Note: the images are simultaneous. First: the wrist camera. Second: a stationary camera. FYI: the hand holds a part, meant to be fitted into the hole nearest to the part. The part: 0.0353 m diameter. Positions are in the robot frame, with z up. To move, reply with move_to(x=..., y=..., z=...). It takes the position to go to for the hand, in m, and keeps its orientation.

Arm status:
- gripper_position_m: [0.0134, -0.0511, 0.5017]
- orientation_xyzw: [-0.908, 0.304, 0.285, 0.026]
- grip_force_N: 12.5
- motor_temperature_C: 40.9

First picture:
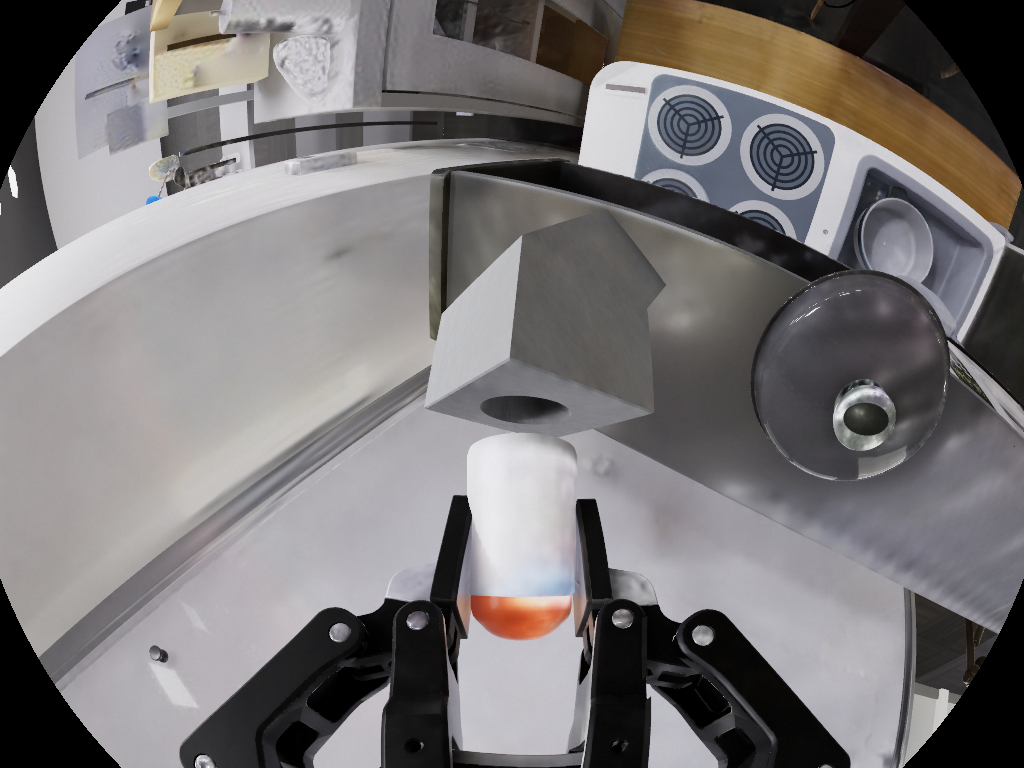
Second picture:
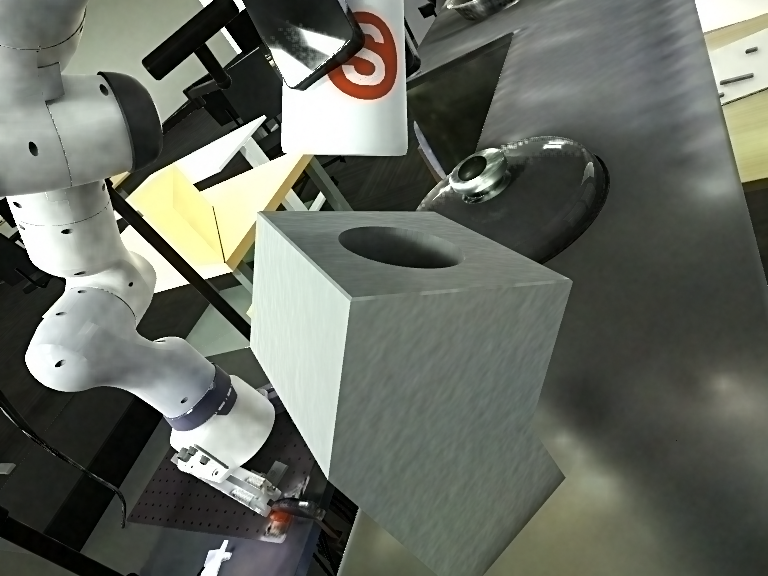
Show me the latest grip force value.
12.5 N
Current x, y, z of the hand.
[0.0134, -0.0511, 0.5017]
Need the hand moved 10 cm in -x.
move_to(x=-0.0866, y=-0.0511, z=0.5017)
